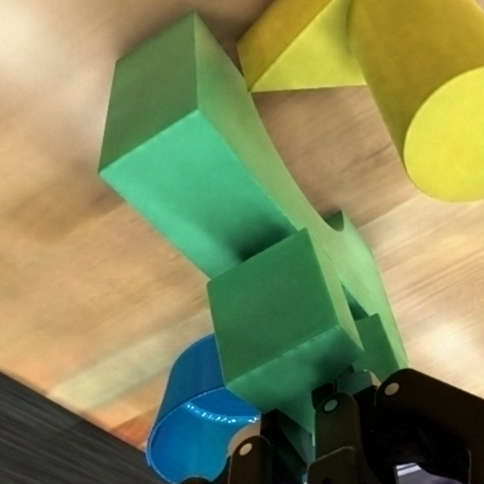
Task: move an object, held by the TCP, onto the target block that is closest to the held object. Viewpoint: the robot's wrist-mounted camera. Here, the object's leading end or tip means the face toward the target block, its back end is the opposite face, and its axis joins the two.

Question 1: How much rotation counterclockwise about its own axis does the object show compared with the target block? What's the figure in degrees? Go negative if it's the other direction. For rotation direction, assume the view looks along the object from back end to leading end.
-1.3

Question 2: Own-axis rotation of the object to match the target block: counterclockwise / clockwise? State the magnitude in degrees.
Counterclockwise, 1.3 degrees

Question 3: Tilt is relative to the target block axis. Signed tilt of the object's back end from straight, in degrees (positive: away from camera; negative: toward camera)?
+5.0°

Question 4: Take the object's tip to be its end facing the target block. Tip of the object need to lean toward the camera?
No

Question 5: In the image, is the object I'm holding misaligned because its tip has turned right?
No
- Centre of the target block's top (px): [285, 289]
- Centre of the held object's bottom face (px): [309, 311]
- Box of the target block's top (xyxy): [94, 109, 411, 399]
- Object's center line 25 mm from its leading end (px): [327, 370]
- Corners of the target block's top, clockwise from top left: [94, 174], [197, 109], [411, 365], [338, 399]
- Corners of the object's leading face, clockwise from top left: [201, 284], [305, 225], [395, 333], [312, 375]
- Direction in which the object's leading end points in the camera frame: [-0.25, -0.72, 0.65]
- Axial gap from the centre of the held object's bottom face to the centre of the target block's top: 13 mm
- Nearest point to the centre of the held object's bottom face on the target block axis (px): [289, 314]
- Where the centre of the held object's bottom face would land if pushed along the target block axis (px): [304, 286]
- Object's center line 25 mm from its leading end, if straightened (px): [320, 367]
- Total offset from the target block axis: 7 mm
